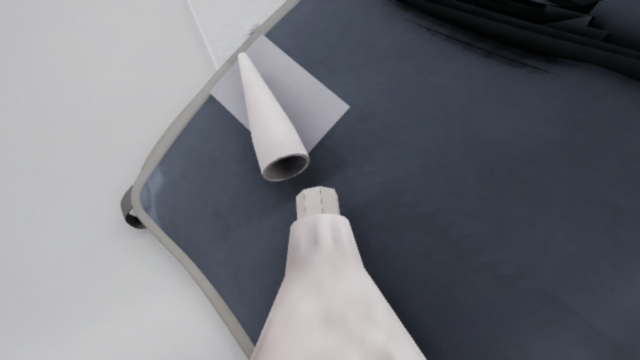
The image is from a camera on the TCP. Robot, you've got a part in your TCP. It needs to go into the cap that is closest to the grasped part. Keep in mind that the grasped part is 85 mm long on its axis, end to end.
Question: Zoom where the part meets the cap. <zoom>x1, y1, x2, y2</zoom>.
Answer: <zoom>200, 60, 500, 360</zoom>
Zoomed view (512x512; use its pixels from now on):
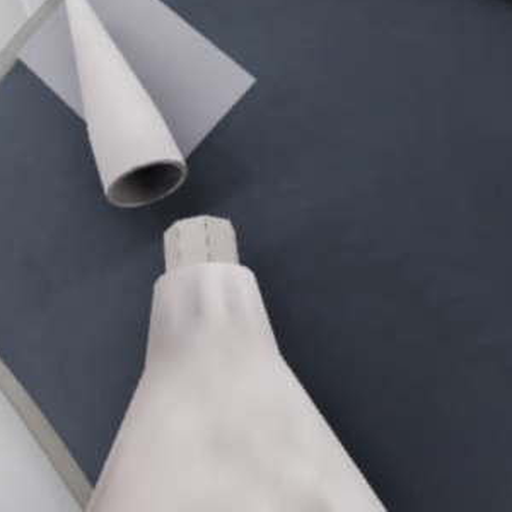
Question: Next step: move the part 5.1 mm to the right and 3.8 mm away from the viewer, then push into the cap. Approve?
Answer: Not yet. That move goes the wrong way. Swing the part's tail end 15.6° to the right and 7.0° away from the viewer, pivoting on its leading end. Shift the part 5.1 mm to the left and 3.8 mm away from the viewer. Then push it straight in.
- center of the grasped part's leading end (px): (199, 232)
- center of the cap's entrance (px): (147, 184)
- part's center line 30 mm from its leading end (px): (219, 426)
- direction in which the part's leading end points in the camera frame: [-0.10, -0.87, 0.49]
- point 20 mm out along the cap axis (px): (187, 283)
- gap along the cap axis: 13.8 mm
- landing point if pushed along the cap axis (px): (170, 164)
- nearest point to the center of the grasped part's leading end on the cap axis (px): (174, 251)
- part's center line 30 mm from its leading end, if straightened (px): (276, 412)
